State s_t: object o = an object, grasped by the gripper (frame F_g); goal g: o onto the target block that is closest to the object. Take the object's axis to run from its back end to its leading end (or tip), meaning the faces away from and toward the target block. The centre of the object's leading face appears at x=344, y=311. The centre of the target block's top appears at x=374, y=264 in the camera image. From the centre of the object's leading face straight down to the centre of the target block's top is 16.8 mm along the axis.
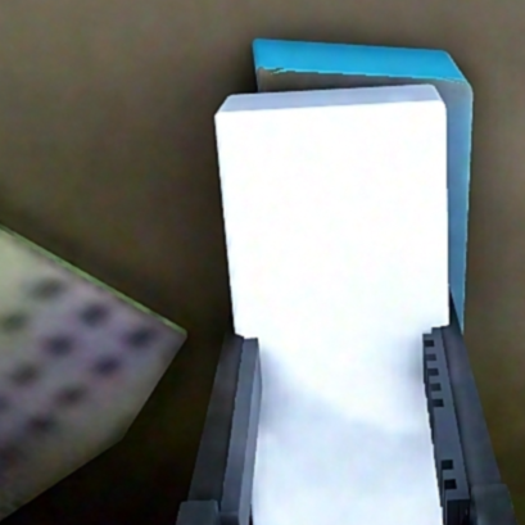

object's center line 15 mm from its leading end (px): x=344, y=343
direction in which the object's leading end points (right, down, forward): [-0.02, -0.22, 0.97]
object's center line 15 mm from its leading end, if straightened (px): x=355, y=357
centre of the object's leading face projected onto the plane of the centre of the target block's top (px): x=334, y=267
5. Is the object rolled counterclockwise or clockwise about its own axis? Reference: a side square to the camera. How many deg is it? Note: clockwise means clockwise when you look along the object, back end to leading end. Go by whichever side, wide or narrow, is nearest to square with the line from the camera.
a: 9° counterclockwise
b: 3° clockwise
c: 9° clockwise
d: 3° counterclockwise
d
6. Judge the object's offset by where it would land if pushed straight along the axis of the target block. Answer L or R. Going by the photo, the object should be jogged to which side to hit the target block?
R
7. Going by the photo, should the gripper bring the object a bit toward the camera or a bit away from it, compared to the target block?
A bit away from the camera, 2.6 mm.
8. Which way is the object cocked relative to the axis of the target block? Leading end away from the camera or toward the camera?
away
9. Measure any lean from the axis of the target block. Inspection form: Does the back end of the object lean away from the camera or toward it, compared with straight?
The back end leans 16° toward the camera.
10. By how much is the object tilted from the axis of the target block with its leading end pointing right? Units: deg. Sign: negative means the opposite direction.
+5
